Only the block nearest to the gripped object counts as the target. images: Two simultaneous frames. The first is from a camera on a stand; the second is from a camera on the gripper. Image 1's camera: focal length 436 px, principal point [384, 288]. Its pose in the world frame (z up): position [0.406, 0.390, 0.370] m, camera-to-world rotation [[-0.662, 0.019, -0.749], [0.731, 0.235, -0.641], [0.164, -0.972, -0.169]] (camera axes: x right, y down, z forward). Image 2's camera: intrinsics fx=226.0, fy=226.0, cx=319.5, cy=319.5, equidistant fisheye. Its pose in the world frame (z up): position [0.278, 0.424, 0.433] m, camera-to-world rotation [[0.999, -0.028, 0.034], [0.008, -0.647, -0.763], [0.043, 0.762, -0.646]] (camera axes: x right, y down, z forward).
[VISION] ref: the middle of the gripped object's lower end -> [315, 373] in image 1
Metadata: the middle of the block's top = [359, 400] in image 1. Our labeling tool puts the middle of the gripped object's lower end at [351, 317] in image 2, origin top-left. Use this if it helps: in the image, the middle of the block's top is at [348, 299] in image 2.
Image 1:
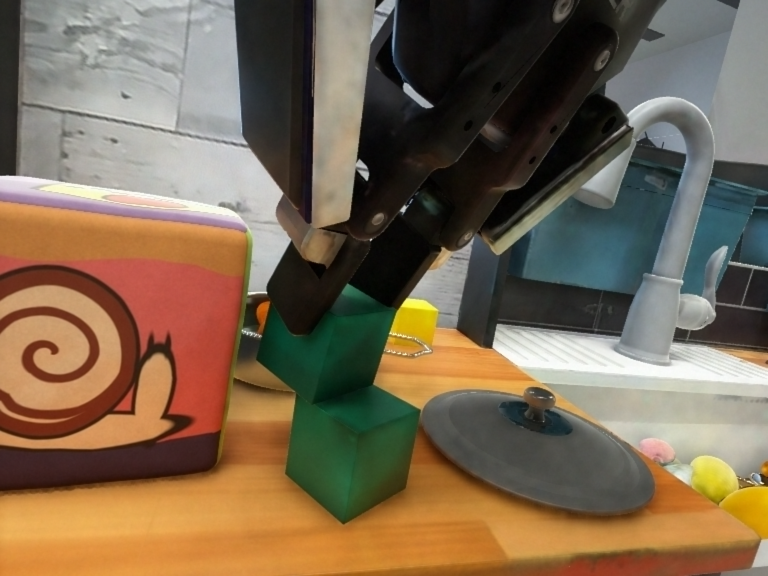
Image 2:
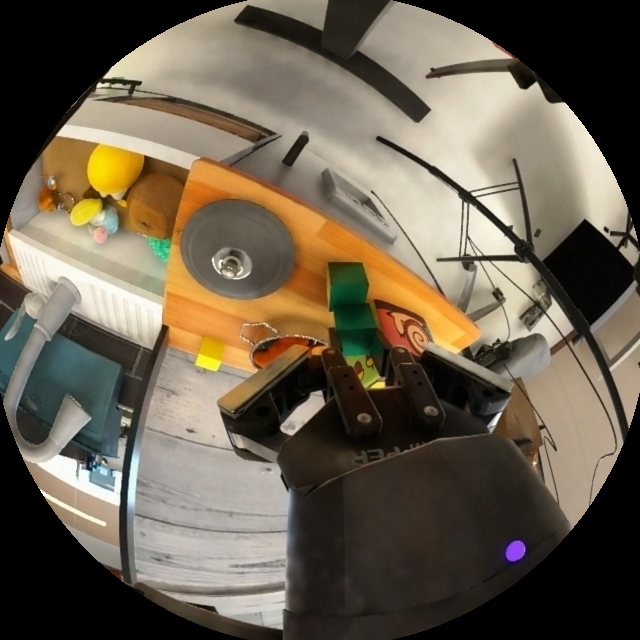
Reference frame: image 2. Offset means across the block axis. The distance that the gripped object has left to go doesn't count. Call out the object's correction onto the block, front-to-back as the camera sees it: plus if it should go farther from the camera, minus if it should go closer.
-19 mm
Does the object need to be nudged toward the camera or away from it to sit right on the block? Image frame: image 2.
Toward it
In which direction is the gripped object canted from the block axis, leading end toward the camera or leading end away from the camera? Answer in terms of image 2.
away
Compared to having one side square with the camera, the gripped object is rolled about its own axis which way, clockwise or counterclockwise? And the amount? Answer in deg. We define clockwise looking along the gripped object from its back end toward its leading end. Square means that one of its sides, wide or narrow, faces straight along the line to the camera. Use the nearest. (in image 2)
clockwise, 10°
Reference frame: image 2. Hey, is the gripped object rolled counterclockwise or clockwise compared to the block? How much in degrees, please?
counterclockwise, 4°
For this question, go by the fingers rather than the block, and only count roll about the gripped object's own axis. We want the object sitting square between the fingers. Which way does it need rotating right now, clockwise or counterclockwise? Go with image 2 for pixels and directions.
It needs rotating clockwise, by 5°.
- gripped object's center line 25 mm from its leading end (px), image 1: [334, 306]
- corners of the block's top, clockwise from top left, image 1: [295, 392], [359, 376], [422, 409], [358, 433]
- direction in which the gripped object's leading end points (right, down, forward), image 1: [-0.29, 0.92, 0.25]
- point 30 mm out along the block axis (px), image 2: [353, 329]
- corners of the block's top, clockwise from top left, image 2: [330, 284], [369, 284], [363, 311], [328, 312]
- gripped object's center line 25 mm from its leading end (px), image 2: [355, 339]
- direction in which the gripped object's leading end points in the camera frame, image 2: [-0.03, -0.65, 0.76]
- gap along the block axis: 0.3 cm
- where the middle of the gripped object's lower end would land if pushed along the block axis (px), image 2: [350, 314]
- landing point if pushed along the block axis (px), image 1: [314, 381]
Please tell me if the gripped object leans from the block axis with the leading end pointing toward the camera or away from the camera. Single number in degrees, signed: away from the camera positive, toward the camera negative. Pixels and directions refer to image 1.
6
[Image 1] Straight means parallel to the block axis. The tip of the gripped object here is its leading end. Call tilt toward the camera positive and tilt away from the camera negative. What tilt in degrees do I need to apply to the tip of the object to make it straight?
+6°
